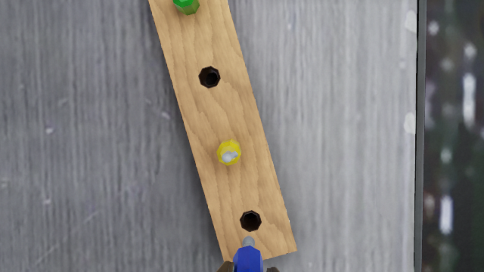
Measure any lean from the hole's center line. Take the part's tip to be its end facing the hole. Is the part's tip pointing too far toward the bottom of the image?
No
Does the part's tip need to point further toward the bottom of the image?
Yes
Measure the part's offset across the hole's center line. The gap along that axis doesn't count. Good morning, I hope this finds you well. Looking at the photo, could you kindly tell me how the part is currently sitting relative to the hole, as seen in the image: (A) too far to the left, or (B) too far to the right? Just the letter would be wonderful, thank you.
A
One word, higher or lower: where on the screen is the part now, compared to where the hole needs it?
higher
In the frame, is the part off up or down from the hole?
up
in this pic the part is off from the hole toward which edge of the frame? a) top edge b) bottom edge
a
